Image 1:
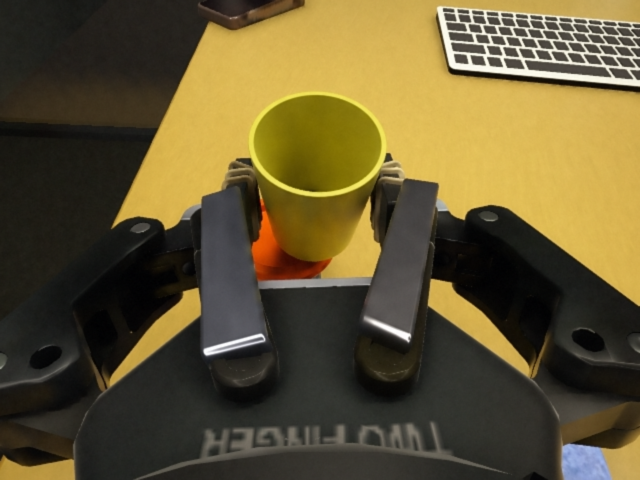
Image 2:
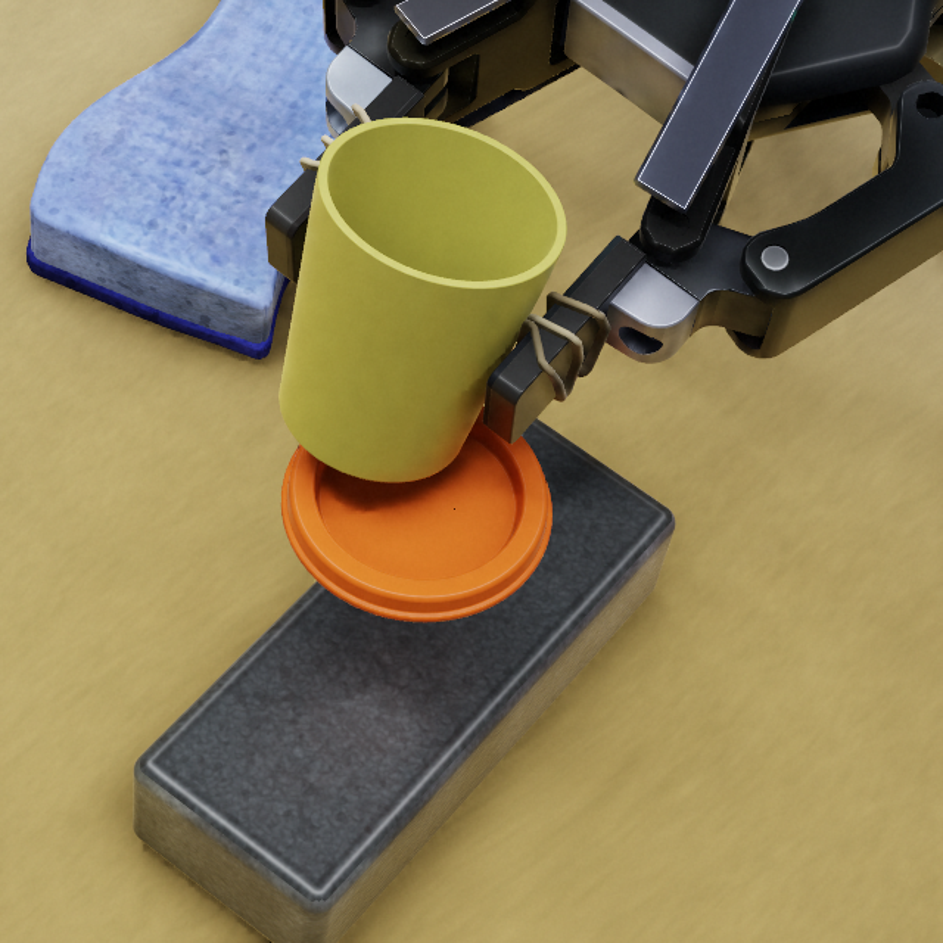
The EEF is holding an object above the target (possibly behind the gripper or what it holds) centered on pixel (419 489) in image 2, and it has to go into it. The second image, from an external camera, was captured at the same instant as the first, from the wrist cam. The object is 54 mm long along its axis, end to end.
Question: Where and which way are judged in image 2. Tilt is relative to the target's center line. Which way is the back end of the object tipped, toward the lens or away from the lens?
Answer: Away from the lens

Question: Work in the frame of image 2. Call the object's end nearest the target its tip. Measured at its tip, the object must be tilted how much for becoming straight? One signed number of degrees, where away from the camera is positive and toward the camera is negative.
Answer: +11°

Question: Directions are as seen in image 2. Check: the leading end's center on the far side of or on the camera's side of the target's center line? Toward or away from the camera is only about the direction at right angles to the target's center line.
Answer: Far side

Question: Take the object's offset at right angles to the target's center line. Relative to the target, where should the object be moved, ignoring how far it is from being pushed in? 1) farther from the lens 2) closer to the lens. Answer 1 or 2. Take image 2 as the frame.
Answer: 2

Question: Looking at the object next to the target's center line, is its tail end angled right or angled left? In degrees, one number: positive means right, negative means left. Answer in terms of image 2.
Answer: 8

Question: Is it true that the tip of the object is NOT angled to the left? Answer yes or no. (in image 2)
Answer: no
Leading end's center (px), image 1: x=313, y=225
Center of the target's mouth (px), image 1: x=280, y=232
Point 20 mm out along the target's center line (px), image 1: x=279, y=199
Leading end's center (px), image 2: x=371, y=414
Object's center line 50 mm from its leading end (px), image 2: x=438, y=216
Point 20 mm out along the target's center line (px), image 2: x=429, y=428
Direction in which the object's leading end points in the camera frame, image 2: [-0.26, 0.68, 0.68]
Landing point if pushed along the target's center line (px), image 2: x=368, y=438
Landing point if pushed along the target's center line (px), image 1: x=312, y=237

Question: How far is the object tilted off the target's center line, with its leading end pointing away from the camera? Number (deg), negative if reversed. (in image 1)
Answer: 13

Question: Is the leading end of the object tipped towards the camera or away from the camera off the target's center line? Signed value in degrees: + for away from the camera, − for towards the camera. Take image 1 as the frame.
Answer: 13
